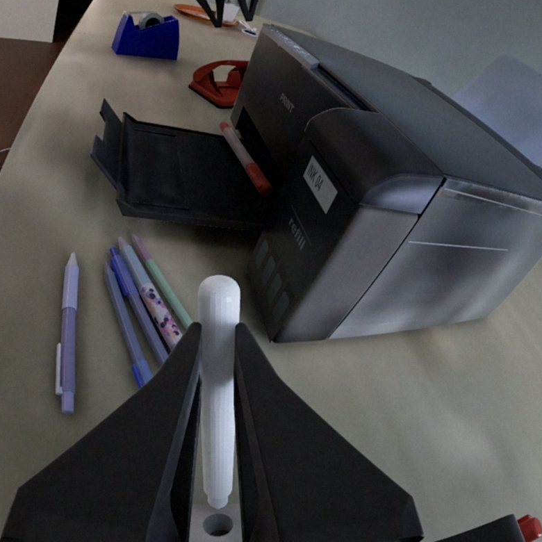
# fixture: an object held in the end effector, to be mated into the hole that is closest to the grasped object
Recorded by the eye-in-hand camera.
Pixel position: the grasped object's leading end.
(217, 508)
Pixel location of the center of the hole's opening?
(217, 524)
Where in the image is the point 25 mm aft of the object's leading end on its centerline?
(217, 479)
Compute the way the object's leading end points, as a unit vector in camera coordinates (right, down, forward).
[-0.02, 0.97, 0.25]
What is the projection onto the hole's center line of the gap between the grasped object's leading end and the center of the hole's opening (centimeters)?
0.14
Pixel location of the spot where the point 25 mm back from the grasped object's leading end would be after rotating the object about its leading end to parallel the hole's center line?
(212, 474)
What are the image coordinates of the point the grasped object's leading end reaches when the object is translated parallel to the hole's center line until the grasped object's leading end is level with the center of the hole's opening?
(218, 509)
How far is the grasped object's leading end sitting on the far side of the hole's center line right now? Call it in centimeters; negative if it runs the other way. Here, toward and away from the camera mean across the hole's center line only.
0.90
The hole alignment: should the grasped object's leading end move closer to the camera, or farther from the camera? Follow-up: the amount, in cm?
0.90 cm closer
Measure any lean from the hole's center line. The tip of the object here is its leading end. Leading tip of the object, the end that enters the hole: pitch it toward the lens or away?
Toward the lens
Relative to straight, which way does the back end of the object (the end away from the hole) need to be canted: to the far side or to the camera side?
Far side
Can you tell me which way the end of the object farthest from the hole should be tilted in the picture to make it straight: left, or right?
Left
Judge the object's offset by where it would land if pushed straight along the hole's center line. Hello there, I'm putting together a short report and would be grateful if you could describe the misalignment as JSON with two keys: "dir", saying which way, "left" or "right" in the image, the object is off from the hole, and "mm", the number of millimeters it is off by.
{"dir": "right", "mm": 1.3}
